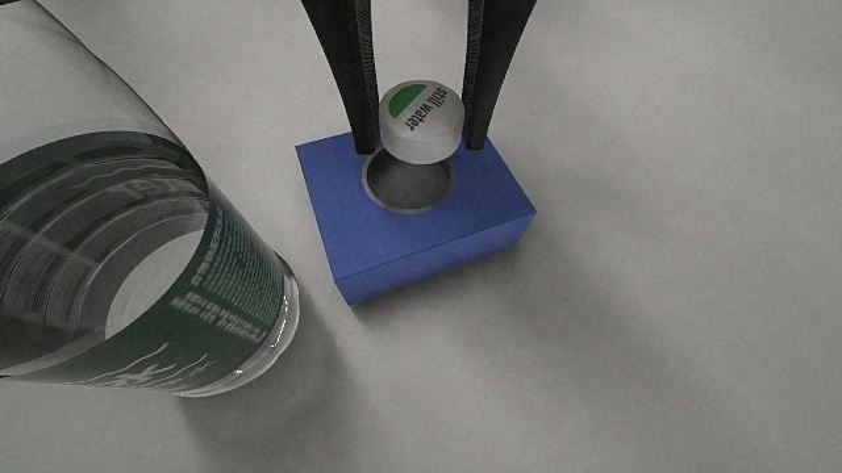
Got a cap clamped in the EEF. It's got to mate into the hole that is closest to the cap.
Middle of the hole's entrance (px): [409, 173]
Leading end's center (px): [420, 132]
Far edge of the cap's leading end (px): [421, 104]
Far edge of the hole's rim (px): [409, 142]
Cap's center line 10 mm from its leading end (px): [421, 111]
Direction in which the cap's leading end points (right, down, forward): [-0.03, 0.47, 0.88]
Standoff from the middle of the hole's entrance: 20.9 mm
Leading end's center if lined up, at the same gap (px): [408, 138]
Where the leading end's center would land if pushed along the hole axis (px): [419, 167]
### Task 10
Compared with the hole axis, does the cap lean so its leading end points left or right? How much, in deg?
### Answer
0°
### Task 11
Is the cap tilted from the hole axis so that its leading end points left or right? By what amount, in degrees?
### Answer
0°
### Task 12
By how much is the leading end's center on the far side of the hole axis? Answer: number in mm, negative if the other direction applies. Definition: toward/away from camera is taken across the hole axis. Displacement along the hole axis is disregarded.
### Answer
3.4
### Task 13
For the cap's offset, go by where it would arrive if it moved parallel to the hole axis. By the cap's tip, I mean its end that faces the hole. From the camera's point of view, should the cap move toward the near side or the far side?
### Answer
Toward the near side.
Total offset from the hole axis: 5.7 mm
